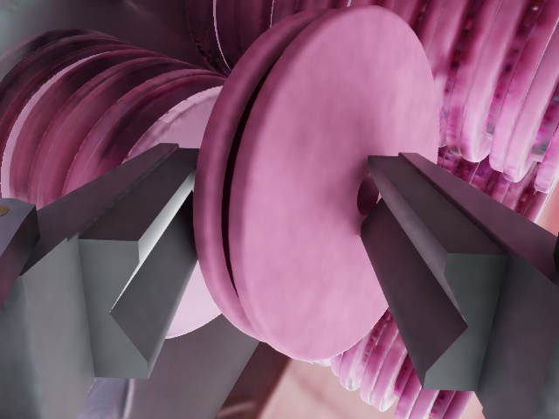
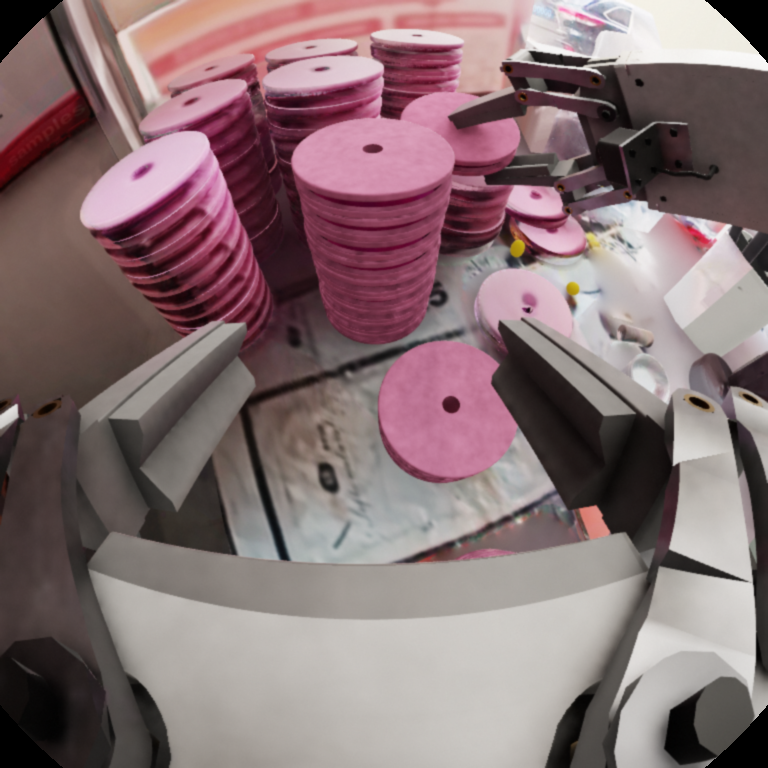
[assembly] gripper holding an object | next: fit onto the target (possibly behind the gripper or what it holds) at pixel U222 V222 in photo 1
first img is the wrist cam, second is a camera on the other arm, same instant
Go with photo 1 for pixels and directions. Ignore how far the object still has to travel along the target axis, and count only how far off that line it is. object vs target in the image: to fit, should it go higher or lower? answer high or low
low
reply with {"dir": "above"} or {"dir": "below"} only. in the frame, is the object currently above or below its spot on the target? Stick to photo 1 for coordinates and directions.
{"dir": "above"}
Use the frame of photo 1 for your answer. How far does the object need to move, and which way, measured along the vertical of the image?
23.3 mm toward the bottom
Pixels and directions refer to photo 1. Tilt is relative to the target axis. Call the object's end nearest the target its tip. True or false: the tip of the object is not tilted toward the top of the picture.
True
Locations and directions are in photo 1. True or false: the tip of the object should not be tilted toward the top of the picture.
False
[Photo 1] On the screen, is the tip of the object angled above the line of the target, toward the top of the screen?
No
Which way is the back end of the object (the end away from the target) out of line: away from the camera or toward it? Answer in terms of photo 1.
Toward it
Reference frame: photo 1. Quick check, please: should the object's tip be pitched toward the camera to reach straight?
Yes
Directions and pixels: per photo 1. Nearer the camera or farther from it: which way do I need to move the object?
Farther from it.
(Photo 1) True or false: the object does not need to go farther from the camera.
False
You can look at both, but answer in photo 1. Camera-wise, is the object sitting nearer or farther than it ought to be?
nearer
